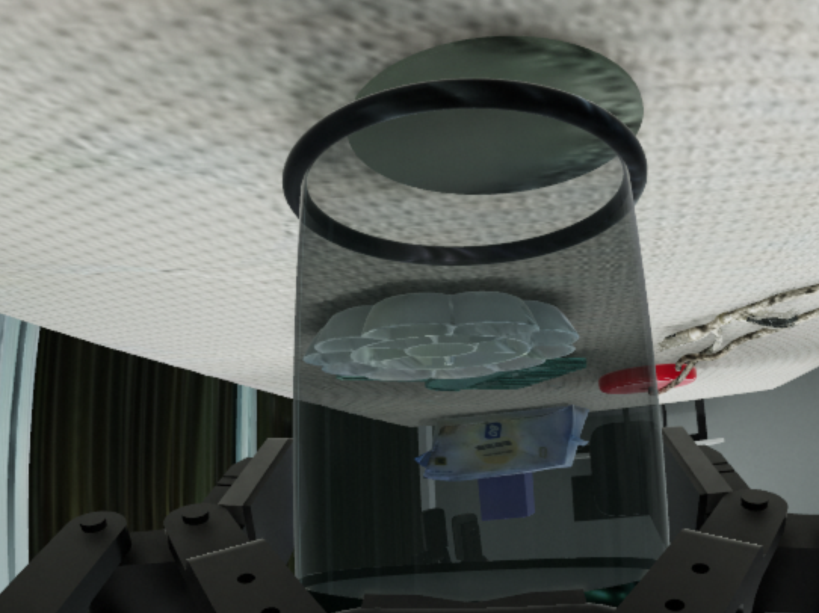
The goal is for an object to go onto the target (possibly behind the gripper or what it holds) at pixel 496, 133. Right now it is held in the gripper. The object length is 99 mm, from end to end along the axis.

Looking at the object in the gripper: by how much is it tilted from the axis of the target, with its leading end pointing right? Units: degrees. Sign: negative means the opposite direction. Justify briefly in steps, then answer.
Leading end at (463, 181)
50 mm back along its center line: (472, 376)
If it were straight, that would be at (475, 378)
The difference has a component of 2.0 px left
At about 4.38 px/mm, that's 2.0 / 4.38 = 0.5 mm
Its back end leans asin(0.5 / 50) = 1° that way, so its leading end points right
Answer: 1

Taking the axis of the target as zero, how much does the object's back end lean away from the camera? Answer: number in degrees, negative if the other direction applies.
-3
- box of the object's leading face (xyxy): [287, 72, 637, 249]
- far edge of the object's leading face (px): (472, 249)
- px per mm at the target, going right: 3.8
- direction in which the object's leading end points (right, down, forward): [-0.04, -0.94, 0.34]
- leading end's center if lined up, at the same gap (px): (500, 178)
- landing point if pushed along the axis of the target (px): (461, 135)
